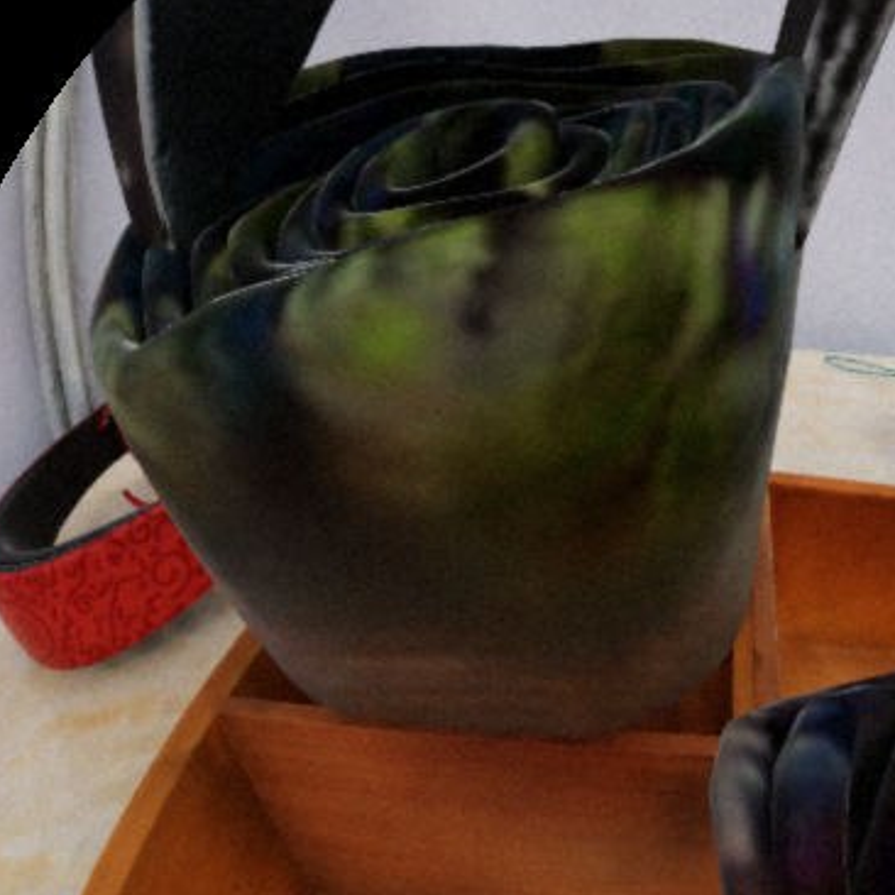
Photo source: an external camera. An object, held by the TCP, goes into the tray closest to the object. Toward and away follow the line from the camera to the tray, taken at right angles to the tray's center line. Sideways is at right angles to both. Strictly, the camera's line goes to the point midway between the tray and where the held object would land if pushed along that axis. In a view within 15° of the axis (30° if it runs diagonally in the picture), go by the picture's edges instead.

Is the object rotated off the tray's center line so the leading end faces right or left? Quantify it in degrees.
right, 7°
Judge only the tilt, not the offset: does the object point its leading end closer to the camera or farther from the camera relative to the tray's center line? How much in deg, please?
farther, 20°
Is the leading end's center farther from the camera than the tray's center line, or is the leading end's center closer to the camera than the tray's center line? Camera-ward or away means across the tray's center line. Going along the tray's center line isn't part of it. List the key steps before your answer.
Leading end at (511, 499), tray at (528, 558)
Gap along the axis ≈ 14.2 mm
Pushed straight in, it lands at (517, 576)
Its miss has a component of 16.3 px closer to the camera
Scale that way ≈ 2.95 px/mm
Offset = 16.3 / 2.95 = 5.5 mm
So: closer
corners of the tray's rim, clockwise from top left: (416, 463), (754, 479), (758, 738), (225, 698)
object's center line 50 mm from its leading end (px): (460, 200)
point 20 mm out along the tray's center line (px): (522, 451)
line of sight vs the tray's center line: 60°
